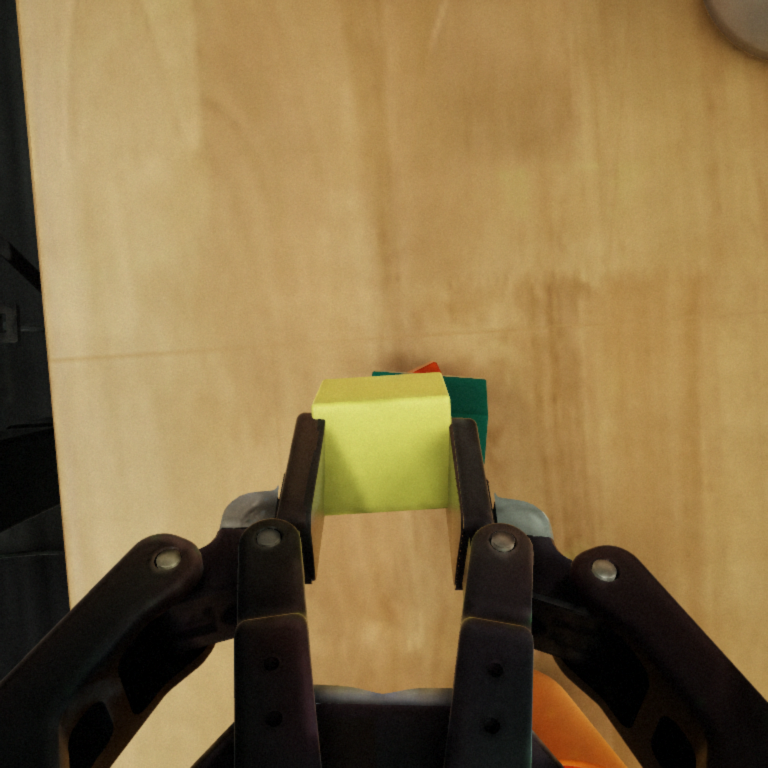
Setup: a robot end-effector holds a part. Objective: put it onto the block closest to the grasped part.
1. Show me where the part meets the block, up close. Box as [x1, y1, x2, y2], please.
[270, 270, 600, 600]
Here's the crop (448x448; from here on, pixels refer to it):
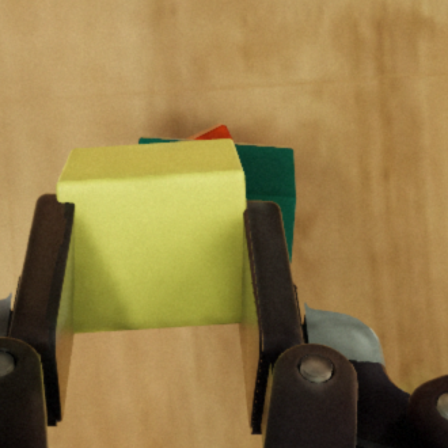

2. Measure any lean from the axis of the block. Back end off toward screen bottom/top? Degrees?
Toward screen bottom, 2°

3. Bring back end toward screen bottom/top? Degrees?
Toward screen top, 2°

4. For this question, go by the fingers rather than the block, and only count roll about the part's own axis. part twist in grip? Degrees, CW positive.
-5°

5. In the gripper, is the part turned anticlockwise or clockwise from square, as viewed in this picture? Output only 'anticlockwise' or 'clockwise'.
anticlockwise

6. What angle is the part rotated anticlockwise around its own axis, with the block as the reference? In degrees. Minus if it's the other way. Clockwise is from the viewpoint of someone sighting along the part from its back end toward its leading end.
8

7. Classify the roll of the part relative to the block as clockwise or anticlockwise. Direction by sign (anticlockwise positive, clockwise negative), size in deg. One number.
8

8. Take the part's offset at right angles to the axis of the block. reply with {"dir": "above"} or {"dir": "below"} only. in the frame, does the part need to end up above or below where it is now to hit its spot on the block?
{"dir": "below"}

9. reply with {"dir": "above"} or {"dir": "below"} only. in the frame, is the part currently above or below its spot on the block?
{"dir": "above"}

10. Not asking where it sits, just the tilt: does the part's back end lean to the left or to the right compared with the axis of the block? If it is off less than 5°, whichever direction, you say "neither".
neither
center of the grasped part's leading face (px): (156, 214)
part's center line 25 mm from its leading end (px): (154, 233)
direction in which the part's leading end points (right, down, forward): [0.01, -0.08, 1.00]
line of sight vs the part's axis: 8°

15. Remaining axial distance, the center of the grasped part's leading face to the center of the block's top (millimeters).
Unclear from nearly end-on: roughly 13 to 36 mm. A look from the side would help.
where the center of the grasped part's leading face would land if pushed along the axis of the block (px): (157, 204)
